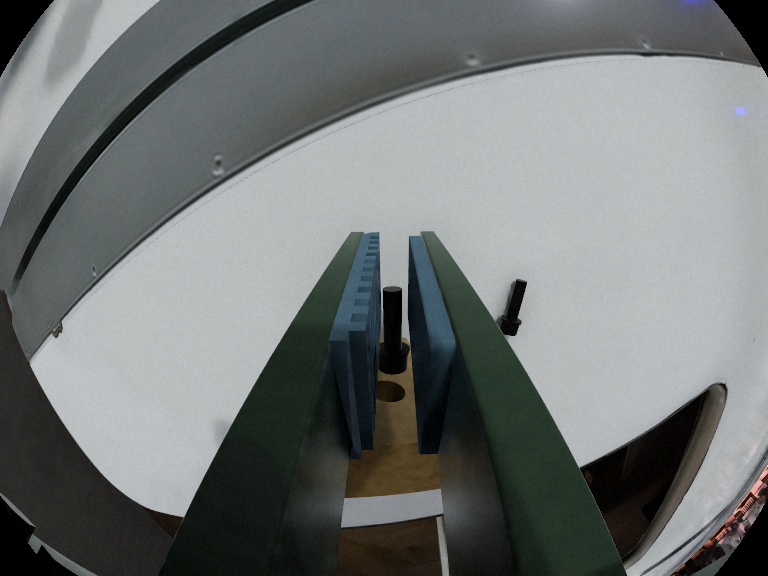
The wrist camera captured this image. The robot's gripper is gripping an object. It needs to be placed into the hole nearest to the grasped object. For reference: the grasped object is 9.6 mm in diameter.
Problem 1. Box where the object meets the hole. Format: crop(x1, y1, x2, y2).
crop(280, 280, 480, 480)
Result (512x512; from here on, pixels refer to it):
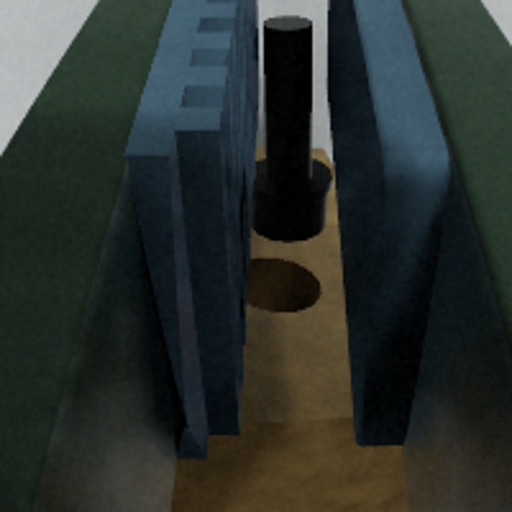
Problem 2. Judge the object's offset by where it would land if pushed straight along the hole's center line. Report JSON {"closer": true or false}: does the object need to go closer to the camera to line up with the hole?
{"closer": false}
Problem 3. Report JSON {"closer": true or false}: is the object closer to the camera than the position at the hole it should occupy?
{"closer": true}
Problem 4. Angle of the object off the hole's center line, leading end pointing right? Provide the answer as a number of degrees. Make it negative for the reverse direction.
+9
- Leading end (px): (288, 222)
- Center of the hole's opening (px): (275, 283)
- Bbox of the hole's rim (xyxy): [229, 257, 321, 312]
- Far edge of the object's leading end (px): (291, 203)
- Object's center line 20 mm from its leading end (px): (287, 51)
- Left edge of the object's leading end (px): (250, 220)
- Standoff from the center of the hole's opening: 10.4 mm
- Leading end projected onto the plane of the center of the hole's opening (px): (274, 296)
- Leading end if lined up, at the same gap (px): (289, 210)
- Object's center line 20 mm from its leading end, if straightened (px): (318, 53)
